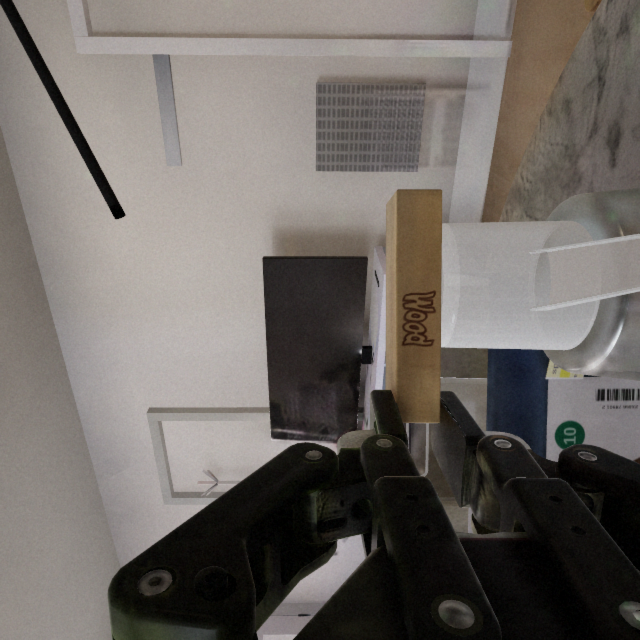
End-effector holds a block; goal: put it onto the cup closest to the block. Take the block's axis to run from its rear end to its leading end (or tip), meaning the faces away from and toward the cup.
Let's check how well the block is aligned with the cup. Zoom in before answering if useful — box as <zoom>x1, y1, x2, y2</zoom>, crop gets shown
<zoom>200, 180, 530, 510</zoom>
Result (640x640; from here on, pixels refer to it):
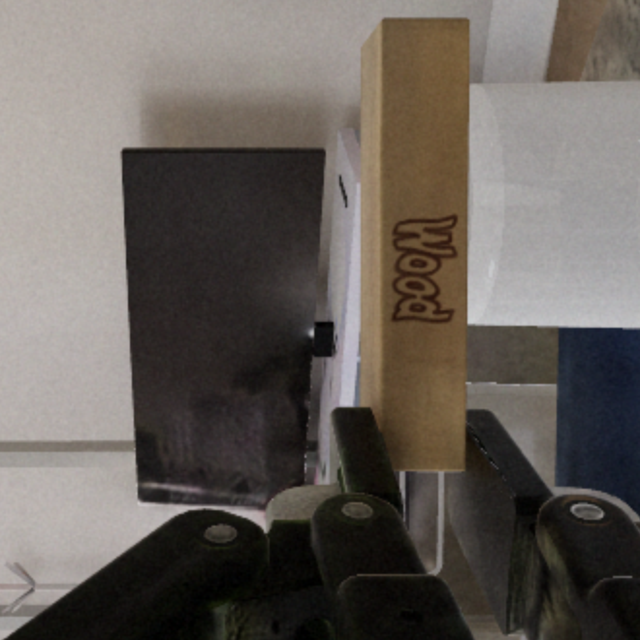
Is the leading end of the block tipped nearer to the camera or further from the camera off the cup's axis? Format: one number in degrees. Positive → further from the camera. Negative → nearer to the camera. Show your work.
If it were straight, the block would be seen about 76° from end-on
It's seen about 77° from end-on
Its rear end leans 77 - 76 = 1° further from the camera, so its leading end points nearer to the camera
So: -1
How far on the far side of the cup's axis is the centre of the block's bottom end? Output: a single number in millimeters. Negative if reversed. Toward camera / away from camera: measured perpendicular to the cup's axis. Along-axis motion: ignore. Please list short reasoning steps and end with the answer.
Leading end at (450, 245), cup at (446, 204)
Gap along the axis ≈ 1.4 mm
Pushed straight on, it lands at (458, 245)
Its miss has a component of 13.2 px nearer to the camera
Scale that way ≈ 1.38 px/mm
Offset = 13.2 / 1.38 = 9.6 mm
So: -9.6
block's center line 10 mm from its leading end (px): (394, 246)
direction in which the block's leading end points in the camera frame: [1.00, -0.01, 0.00]
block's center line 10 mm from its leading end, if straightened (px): (394, 245)
